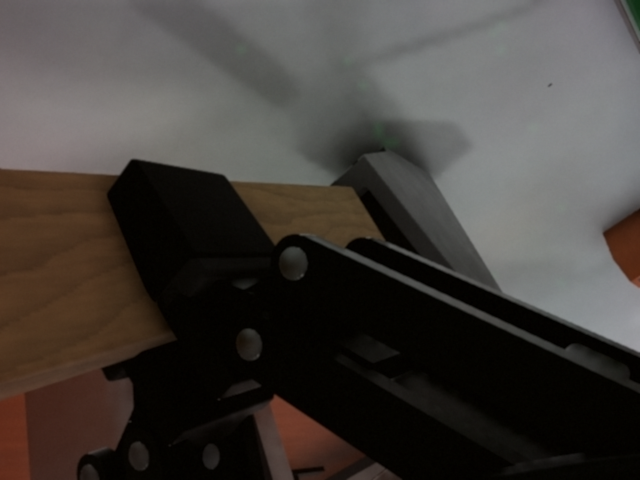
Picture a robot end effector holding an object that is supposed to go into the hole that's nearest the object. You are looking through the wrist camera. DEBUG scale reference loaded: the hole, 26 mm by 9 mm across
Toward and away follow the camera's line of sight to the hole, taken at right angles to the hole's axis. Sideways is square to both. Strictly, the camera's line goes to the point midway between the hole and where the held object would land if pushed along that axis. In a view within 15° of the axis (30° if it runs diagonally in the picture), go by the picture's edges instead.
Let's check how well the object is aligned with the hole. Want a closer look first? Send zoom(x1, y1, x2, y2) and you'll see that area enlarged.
zoom(200, 120, 460, 380)
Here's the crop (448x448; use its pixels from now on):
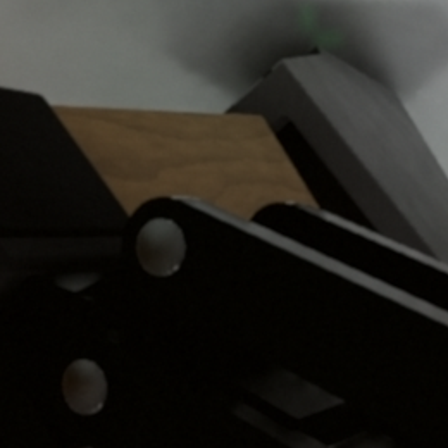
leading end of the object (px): [284, 191]
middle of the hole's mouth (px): [313, 191]
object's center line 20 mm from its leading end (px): [226, 199]
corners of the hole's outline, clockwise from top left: [246, 146], [284, 112], [384, 239], [342, 271]
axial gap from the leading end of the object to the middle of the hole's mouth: 12.1 mm
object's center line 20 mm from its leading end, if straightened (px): [233, 217]
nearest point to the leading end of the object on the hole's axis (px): [288, 205]
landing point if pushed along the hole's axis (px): [310, 179]
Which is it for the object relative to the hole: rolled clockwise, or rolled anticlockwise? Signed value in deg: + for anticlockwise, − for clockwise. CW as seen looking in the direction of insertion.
-4
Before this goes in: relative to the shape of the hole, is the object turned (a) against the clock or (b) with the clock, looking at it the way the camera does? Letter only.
b
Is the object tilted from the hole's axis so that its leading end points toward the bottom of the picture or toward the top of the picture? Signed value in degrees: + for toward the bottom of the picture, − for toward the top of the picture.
+7
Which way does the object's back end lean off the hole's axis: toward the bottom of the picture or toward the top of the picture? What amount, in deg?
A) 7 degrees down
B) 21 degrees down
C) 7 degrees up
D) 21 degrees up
C
